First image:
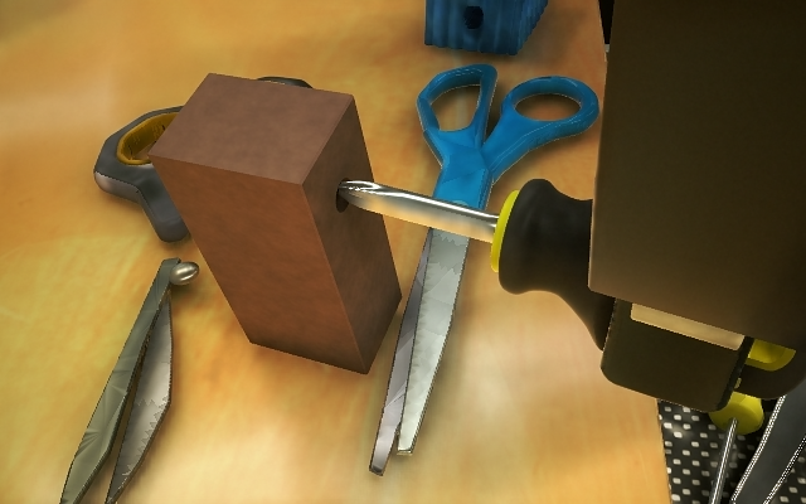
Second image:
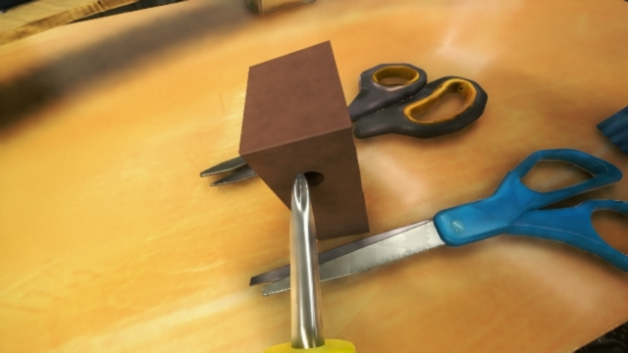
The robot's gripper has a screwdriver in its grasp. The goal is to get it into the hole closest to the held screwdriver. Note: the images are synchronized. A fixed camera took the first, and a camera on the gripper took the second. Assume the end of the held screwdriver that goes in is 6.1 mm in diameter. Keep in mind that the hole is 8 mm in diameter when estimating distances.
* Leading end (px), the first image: (340, 188)
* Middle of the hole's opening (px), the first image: (343, 195)
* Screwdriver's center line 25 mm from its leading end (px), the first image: (448, 217)
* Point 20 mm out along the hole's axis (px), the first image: (428, 212)
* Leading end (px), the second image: (300, 175)
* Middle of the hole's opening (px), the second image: (310, 179)
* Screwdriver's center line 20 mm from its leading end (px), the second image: (303, 252)
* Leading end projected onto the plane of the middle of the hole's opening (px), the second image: (299, 172)
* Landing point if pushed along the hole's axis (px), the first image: (336, 187)
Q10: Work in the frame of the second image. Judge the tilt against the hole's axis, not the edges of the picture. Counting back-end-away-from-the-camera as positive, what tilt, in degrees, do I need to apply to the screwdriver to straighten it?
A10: -3.5 degrees
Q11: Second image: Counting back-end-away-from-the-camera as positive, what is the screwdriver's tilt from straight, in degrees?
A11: 3.5 degrees
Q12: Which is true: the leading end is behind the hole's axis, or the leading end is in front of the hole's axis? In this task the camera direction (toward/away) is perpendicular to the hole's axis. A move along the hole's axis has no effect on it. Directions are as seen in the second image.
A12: In front
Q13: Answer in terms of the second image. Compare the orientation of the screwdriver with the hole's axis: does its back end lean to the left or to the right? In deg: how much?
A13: 1.3° left
